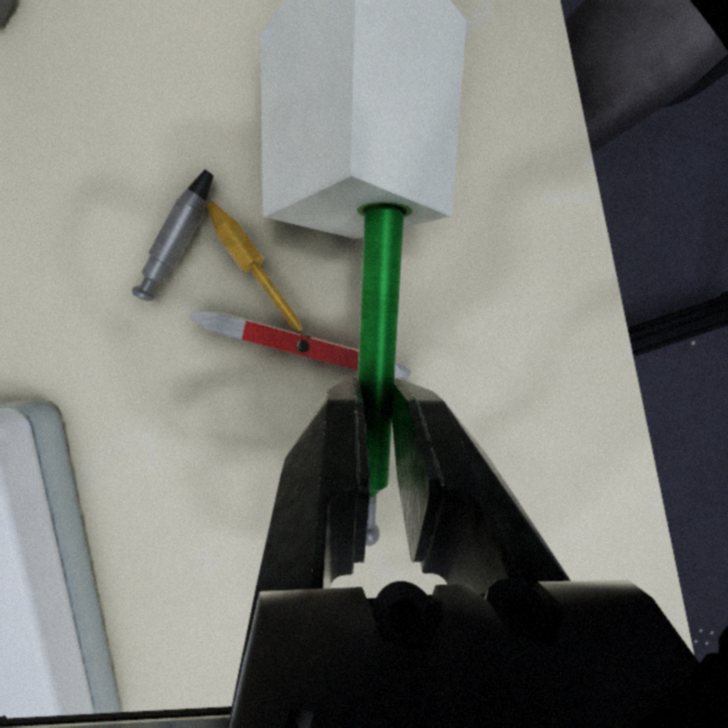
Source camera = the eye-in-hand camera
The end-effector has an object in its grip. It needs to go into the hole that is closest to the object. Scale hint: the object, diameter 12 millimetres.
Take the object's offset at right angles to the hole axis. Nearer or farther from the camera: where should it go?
farther
